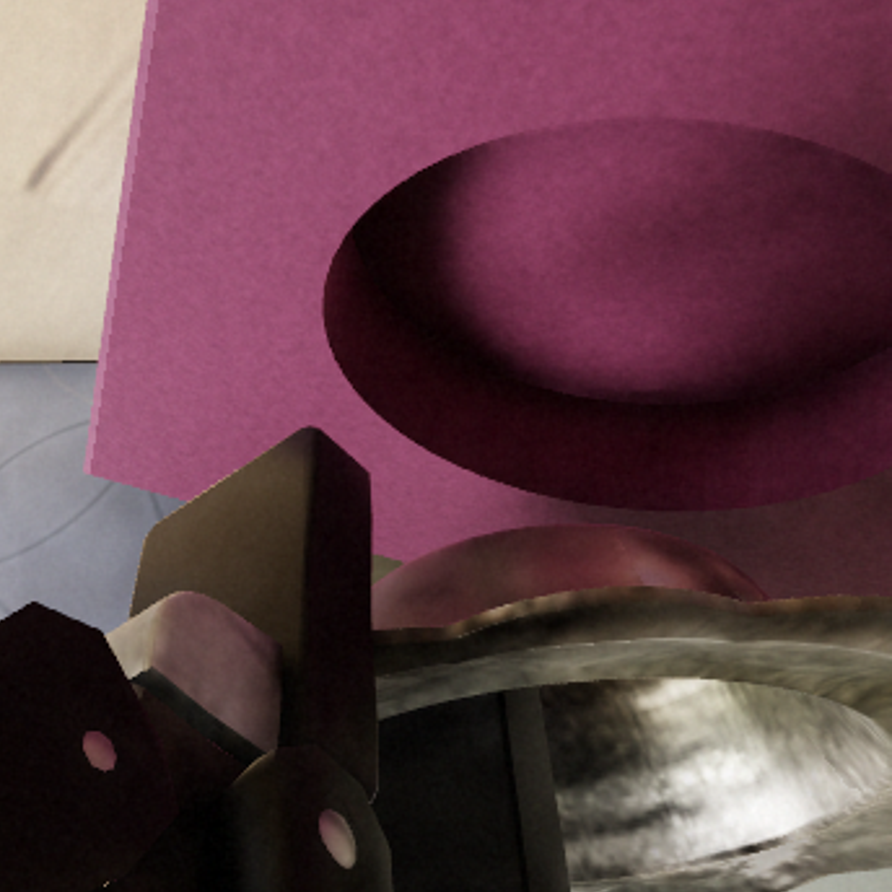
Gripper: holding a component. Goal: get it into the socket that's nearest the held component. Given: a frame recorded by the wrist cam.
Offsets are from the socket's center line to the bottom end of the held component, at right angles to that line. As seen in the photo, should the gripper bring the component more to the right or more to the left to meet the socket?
It should bring it more to the right.
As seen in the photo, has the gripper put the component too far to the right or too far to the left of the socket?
It has put it too far to the left.
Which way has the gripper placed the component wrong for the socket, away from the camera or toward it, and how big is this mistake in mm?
Away from the camera, 31 mm.
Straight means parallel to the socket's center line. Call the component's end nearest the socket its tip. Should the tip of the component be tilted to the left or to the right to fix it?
The tip should be tilted to the right.
